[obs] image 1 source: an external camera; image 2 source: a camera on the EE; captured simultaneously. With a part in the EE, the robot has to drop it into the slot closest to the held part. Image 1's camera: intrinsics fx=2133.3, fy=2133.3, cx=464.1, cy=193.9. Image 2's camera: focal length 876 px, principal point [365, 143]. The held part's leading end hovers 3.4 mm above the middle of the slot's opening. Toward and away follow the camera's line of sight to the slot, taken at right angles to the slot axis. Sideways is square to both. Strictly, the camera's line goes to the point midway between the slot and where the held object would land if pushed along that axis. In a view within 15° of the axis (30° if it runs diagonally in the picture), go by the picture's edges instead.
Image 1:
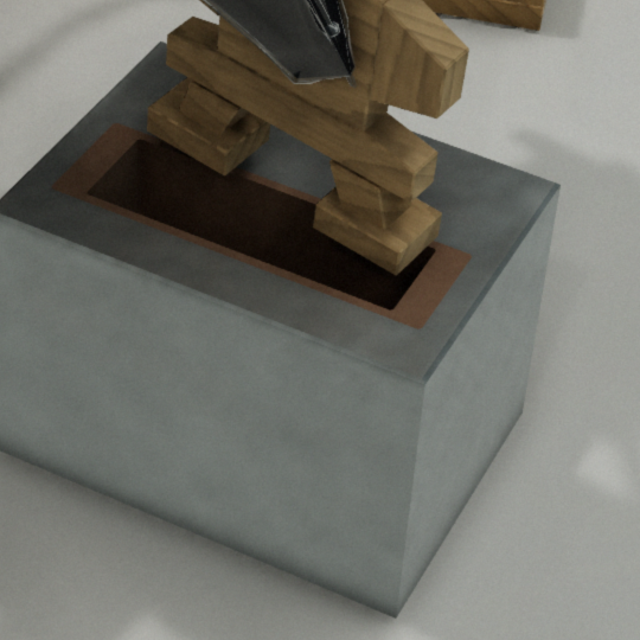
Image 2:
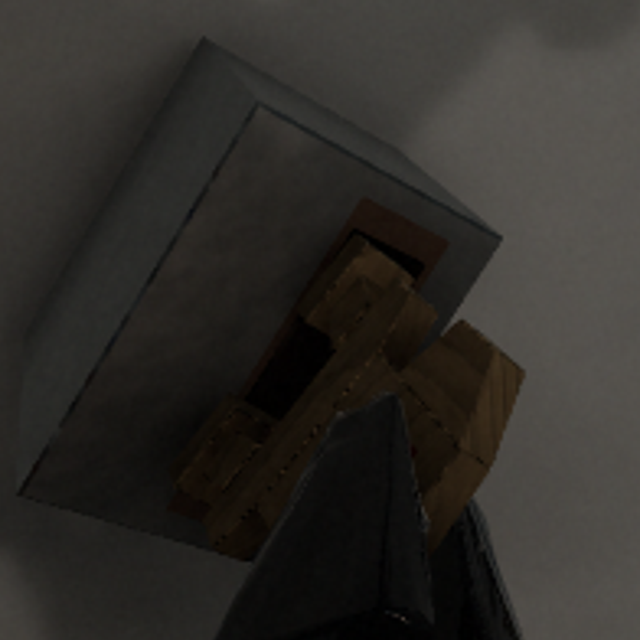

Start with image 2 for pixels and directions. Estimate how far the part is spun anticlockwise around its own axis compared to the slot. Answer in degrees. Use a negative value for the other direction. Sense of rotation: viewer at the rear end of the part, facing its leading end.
-9
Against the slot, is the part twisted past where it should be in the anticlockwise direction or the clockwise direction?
clockwise
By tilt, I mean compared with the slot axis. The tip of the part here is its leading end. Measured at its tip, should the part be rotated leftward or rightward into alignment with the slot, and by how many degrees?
Rightward, 4°
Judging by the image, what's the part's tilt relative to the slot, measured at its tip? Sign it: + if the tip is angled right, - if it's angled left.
-4°
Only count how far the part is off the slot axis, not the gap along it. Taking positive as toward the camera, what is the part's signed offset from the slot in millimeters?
+6.0 mm
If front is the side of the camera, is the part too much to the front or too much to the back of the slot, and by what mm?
Too much to the front, 6.0 mm.
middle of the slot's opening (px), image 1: [260, 221]
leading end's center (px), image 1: [290, 183]
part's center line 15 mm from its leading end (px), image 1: [298, 107]
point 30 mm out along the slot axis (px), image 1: [269, 57]
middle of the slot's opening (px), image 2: [309, 374]
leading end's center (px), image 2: [287, 365]
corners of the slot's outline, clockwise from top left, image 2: [353, 226], [426, 264], [267, 512], [189, 486]
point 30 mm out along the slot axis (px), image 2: [369, 495]
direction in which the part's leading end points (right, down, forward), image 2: [-0.39, -0.26, 0.88]
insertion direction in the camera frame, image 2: [-0.33, -0.29, 0.90]
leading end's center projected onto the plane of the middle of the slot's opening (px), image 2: [282, 354]
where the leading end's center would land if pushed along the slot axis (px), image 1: [289, 201]
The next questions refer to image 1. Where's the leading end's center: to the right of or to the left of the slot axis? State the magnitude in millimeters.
right, 4.0 mm
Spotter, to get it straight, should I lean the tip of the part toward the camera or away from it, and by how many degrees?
Toward the camera, 4°
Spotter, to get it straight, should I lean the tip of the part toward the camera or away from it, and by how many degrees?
Toward the camera, 4°
